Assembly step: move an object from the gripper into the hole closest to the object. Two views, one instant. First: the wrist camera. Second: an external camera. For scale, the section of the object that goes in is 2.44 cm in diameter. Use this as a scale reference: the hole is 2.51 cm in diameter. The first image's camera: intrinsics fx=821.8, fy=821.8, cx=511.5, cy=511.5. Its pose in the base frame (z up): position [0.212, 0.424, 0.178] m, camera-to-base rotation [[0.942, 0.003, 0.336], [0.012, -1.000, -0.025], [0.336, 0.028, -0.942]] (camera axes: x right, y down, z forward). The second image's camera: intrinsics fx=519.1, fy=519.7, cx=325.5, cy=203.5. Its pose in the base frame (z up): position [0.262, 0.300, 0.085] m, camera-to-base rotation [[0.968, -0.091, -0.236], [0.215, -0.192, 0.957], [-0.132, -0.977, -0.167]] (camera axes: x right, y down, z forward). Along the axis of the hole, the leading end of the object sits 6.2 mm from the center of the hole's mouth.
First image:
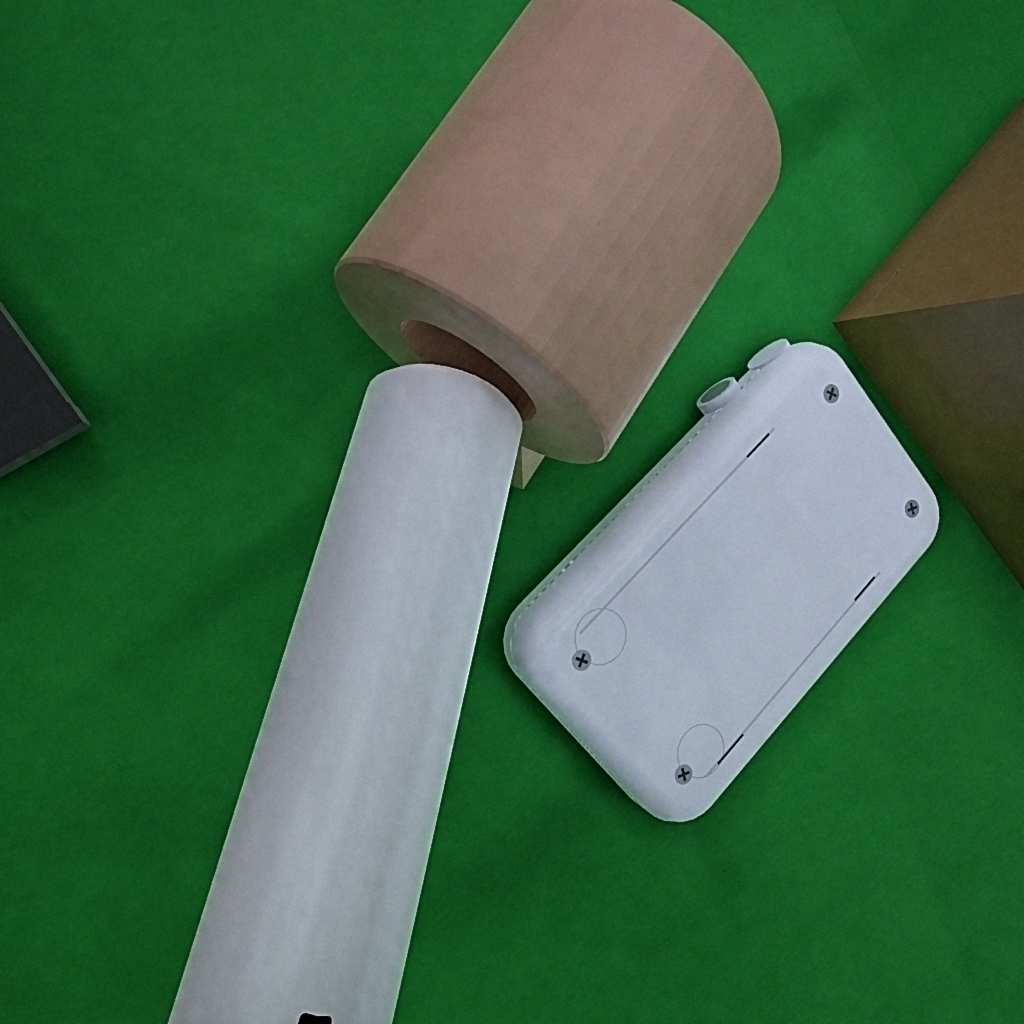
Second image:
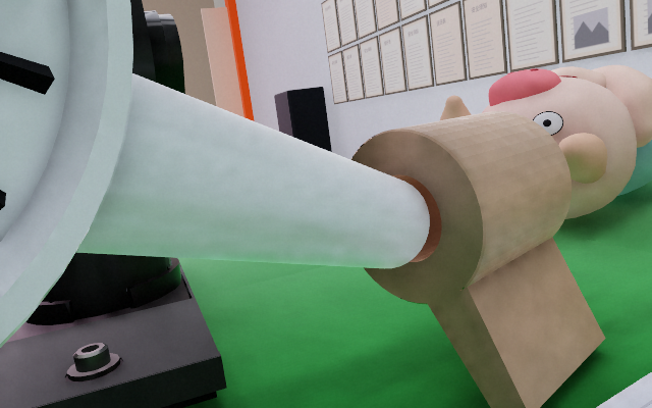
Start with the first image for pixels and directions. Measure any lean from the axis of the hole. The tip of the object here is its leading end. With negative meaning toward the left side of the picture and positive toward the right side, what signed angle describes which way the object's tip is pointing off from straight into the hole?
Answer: -17°
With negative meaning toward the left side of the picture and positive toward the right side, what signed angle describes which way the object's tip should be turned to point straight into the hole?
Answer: +17°
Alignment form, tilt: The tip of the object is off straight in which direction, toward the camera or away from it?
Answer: The tip is off straight by 18° away from the camera.
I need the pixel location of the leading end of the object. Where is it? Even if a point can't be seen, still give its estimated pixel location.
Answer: (447, 404)
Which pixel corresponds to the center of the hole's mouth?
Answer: (468, 372)
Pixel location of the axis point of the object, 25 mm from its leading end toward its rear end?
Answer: (407, 553)
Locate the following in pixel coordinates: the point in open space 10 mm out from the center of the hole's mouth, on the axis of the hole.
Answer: (432, 424)
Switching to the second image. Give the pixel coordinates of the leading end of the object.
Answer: (389, 223)
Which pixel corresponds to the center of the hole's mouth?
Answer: (403, 219)
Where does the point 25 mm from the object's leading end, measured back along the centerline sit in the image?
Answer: (342, 213)
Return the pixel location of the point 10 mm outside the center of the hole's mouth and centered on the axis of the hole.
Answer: (380, 227)
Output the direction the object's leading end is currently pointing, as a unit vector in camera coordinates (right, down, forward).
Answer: [0.54, 0.13, 0.83]
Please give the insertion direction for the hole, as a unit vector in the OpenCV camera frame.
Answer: [0.72, -0.21, 0.66]
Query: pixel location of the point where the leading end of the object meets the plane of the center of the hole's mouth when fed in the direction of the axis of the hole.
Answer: (403, 218)
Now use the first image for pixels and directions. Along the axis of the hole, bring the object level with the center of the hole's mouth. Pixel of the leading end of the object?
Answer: (468, 372)
